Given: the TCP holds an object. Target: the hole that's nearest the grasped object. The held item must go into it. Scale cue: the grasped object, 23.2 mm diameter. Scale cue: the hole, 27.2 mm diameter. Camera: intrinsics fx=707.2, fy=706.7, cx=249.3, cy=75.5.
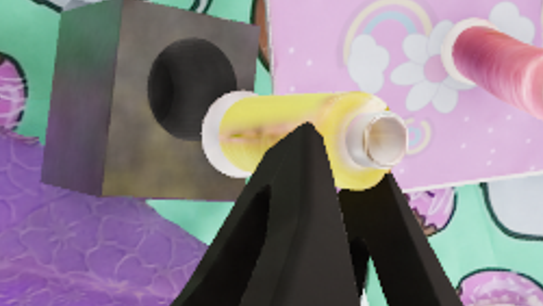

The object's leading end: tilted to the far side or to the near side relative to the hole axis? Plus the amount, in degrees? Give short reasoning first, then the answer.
Leading end at (240, 133)
50 mm back along its center line: (346, 139)
If it were straight, that would be at (380, 141)
The difference has a component of 30.5 px to the near side
At about 3.47 px/mm, that's 30.5 / 3.47 = 8.8 mm
Its back end leans asin(8.8 / 50) = 10° that way, so its leading end points to the far side
Final answer: Far side, 10°
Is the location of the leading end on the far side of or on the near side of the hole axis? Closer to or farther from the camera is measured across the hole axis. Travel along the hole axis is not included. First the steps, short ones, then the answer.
Leading end at (240, 133), hole at (194, 89)
Gap along the axis ≈ 3.5 mm
Pushed straight in, it lands at (233, 133)
Its miss has a component of 39.9 px to the far side
Scale that way ≈ 3.17 px/mm
Offset = 39.9 / 3.17 = 12.6 mm
Final answer: Far side
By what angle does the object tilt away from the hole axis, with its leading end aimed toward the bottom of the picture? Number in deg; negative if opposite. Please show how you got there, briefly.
Leading end at (240, 133)
50 mm back along its center line: (346, 139)
If it were straight, that would be at (380, 141)
The difference has a component of 2.4 px toward the top of the picture
At about 4.89 px/mm, that's 2.4 / 4.89 = 0.5 mm
Its back end leans asin(0.5 / 50) = 1° that way, so its leading end points toward the bottom of the picture
Final answer: +1
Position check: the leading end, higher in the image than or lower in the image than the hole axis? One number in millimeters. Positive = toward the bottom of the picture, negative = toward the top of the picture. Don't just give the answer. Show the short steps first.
Leading end at (240, 133), hole at (194, 89)
Gap along the axis ≈ 3.5 mm
Pushed straight in, it lands at (233, 133)
Its miss has a component of 43.6 px toward the bottom of the picture
Scale that way ≈ 3.78 px/mm
Offset = 43.6 / 3.78 = 11.5 mm
Final answer: +11.5
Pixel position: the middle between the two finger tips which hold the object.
(329, 158)
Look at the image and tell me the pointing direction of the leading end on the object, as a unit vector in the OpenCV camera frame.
[-0.44, 0.05, 0.90]
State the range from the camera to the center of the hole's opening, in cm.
18.4 cm
